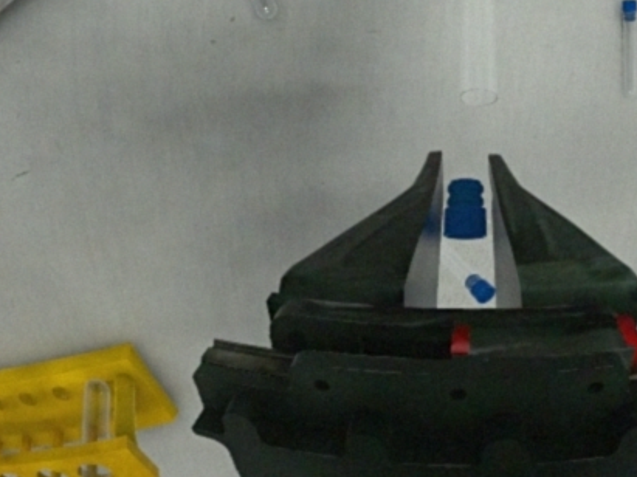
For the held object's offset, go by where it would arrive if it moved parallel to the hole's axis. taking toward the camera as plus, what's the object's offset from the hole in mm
-4 mm
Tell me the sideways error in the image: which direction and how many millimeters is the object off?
Left, 4 mm
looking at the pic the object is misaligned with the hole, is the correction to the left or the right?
to the right
